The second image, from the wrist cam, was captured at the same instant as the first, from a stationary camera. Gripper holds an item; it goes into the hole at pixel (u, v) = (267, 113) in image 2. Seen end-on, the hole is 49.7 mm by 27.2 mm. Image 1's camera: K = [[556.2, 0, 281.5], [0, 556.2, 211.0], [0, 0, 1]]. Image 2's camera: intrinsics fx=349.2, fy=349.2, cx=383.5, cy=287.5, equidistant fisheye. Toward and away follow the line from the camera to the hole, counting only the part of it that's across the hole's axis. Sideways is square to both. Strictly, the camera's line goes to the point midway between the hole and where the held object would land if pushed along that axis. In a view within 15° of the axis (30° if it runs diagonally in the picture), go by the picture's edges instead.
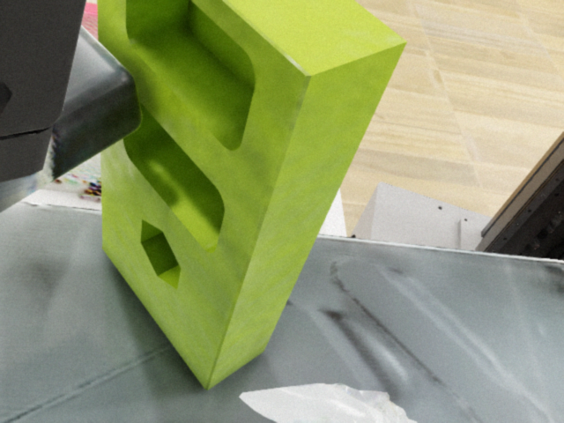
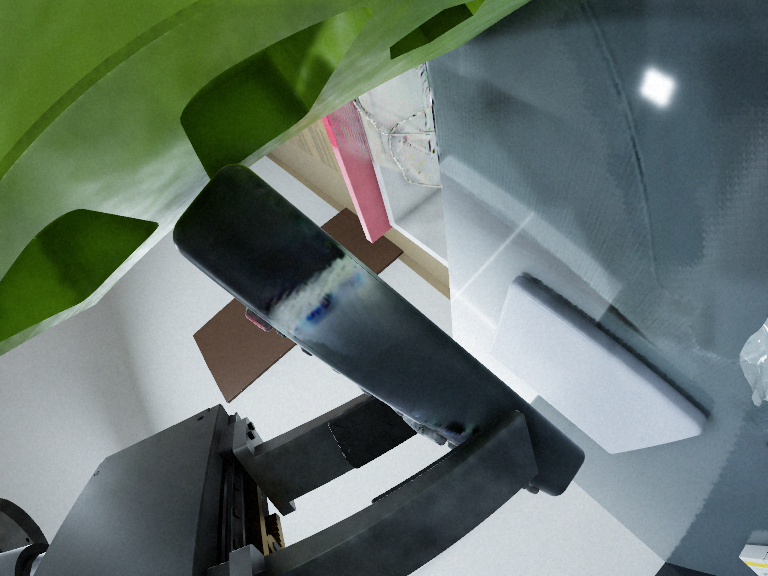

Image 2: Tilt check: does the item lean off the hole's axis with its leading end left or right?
left
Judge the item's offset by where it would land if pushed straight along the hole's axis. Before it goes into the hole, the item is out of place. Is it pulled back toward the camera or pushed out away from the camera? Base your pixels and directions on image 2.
Pushed out
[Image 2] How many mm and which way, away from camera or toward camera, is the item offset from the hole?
31.8 mm away from the camera.
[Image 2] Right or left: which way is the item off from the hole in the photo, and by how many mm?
Left, 20.9 mm
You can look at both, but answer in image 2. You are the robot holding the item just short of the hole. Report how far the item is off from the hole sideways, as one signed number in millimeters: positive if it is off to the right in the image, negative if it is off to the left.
-20.9 mm
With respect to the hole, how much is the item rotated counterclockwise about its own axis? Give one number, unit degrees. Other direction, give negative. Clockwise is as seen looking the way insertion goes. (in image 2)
-1.8
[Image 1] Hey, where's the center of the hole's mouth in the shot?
(168, 172)
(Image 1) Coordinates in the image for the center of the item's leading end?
(98, 56)
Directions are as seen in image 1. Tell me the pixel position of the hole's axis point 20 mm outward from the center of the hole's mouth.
(105, 198)
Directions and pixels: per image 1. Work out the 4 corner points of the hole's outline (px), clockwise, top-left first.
(124, 84), (227, 200), (213, 260), (122, 151)
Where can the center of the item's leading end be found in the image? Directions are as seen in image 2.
(208, 209)
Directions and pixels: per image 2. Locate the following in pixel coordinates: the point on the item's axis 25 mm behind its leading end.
(282, 269)
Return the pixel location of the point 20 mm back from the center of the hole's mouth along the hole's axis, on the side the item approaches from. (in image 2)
(334, 205)
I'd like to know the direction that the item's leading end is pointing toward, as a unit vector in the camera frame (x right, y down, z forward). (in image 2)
[-0.73, -0.60, -0.33]
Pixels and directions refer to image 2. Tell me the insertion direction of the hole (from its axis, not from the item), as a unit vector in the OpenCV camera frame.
[-0.55, -0.76, -0.35]
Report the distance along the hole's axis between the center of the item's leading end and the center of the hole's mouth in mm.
3.1 mm
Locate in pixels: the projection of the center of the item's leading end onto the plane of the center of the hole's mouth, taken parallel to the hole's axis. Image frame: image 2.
(201, 200)
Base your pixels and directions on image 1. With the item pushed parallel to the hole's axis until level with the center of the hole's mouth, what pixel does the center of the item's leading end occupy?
(108, 53)
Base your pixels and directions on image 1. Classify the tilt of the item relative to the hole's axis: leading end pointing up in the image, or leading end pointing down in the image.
up
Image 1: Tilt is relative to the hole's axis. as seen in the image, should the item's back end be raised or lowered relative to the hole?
it should be raised.
